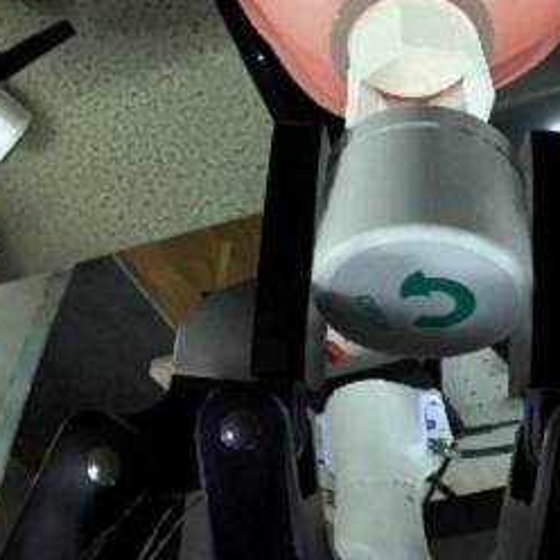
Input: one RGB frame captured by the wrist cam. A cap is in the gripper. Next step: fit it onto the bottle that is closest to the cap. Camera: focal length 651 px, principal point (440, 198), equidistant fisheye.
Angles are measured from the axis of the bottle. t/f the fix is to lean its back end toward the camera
true

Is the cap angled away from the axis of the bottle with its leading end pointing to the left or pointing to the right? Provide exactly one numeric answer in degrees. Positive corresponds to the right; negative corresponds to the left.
+5

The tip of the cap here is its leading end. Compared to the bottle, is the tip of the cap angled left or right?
Right.

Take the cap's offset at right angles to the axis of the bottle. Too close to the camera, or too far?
Too far.

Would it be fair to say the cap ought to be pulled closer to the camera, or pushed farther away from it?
pulled
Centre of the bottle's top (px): (420, 111)
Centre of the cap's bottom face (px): (424, 184)
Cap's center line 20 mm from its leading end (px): (422, 286)
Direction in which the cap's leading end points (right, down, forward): [0.00, -0.71, 0.71]

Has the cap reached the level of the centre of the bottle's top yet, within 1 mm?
No
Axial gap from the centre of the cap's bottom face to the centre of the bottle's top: 1.5 cm
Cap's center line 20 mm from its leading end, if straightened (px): (433, 279)
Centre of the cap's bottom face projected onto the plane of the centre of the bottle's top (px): (419, 130)
